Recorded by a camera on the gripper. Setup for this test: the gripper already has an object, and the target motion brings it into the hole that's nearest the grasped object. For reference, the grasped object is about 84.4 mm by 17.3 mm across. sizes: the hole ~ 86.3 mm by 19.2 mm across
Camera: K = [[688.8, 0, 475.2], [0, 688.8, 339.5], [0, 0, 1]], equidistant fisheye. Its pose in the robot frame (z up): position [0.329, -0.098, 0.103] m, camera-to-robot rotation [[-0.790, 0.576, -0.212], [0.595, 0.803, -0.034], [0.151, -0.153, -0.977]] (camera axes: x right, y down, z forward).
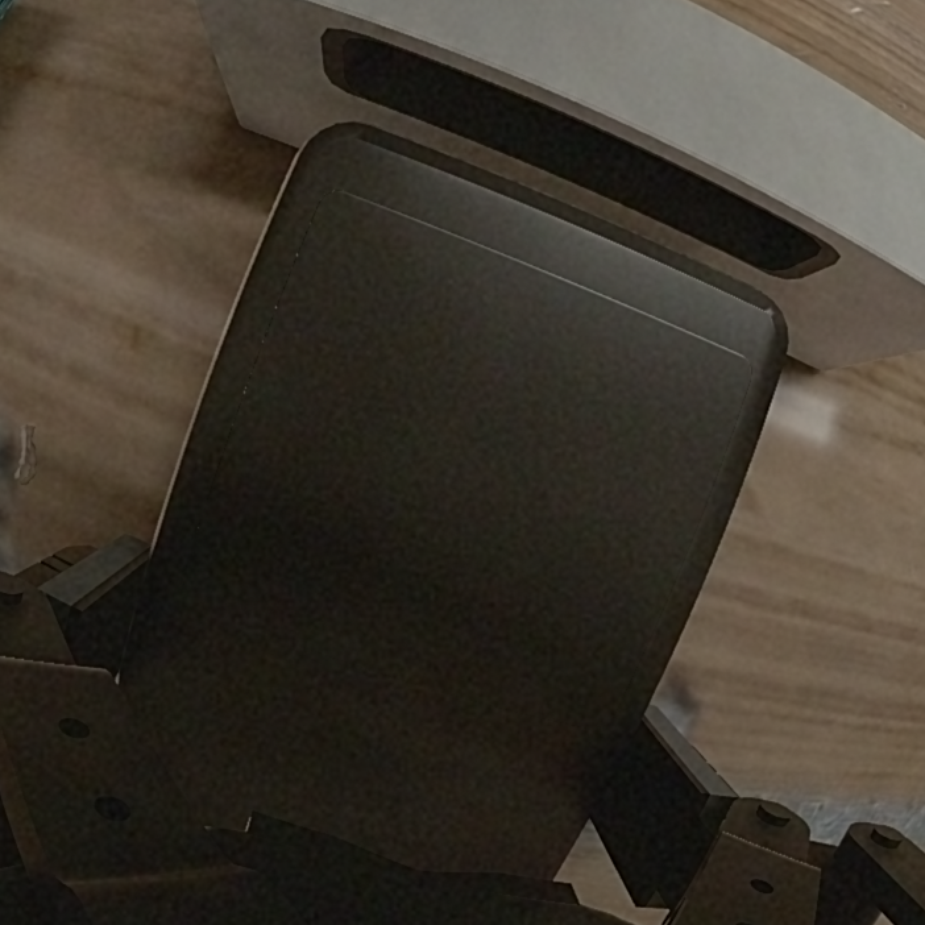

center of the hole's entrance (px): [586, 158]
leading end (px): [568, 211]
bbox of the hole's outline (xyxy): [341, 29, 833, 275]
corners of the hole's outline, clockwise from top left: [341, 29], [833, 248], [773, 275], [344, 89]
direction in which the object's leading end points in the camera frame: [0.36, -0.93, 0.07]
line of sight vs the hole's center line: 61 degrees
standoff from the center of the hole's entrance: 10.1 mm
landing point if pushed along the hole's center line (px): [587, 159]
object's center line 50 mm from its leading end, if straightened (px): [456, 514]
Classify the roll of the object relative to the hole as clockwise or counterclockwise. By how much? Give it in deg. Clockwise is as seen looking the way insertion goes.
clockwise, 1 degree
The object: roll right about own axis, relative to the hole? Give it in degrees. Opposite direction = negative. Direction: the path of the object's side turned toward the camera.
1
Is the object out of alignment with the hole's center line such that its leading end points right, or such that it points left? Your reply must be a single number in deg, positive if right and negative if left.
1
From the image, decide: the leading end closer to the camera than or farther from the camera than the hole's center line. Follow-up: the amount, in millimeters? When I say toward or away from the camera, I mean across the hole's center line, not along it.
farther, 0.3 mm
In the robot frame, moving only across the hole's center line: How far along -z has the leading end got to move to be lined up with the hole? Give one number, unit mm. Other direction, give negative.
-0.2
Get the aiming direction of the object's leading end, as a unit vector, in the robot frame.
[-0.83, -0.54, 0.13]
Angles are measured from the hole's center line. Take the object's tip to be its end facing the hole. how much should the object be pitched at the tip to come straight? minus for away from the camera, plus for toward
-8°
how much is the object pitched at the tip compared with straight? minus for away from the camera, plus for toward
+8°
